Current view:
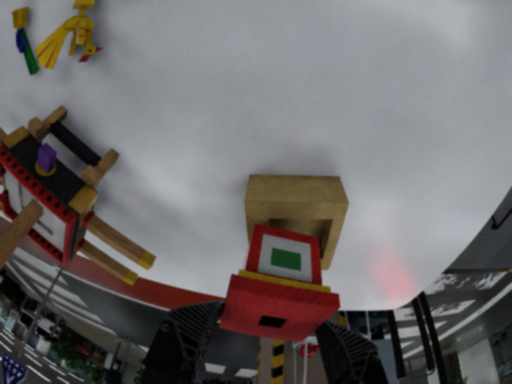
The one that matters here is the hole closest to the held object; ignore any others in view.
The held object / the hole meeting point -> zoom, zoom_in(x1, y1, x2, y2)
zoom_in(200, 170, 370, 340)
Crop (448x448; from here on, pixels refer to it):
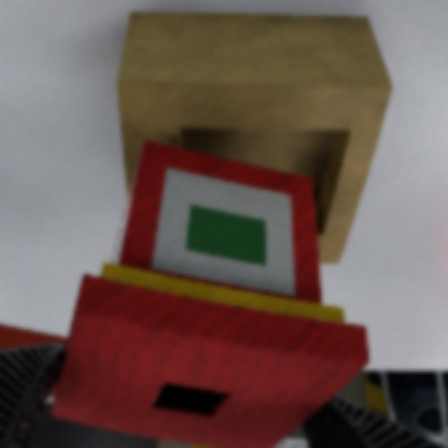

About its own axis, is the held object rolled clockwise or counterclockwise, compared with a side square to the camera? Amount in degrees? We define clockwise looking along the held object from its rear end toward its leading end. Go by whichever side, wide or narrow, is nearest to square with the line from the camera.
clockwise, 12.7°

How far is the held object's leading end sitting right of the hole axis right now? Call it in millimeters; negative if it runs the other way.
-18

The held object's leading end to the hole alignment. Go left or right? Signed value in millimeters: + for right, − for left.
+18

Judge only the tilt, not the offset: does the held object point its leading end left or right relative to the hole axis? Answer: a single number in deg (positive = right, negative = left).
+2.3

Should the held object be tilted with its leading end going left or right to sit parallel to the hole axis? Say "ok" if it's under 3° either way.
ok

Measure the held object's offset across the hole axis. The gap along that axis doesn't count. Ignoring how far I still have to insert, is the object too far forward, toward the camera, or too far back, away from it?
It's too far forward.

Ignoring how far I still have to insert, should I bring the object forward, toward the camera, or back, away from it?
I should bring it back.

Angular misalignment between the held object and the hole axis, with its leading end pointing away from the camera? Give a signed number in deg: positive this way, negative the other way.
+2.5

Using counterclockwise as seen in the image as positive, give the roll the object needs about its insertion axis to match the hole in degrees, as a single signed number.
13.7

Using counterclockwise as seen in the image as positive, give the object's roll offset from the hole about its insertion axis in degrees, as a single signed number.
-13.7

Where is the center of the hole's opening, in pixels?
(258, 186)

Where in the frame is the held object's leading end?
(207, 213)

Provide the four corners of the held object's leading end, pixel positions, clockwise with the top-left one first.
(144, 138), (312, 176), (257, 273), (114, 242)

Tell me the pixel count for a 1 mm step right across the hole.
2.8

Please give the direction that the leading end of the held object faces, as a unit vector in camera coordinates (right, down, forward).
[0.13, -0.56, 0.82]

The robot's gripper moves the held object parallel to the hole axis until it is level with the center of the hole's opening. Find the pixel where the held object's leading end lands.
(207, 183)
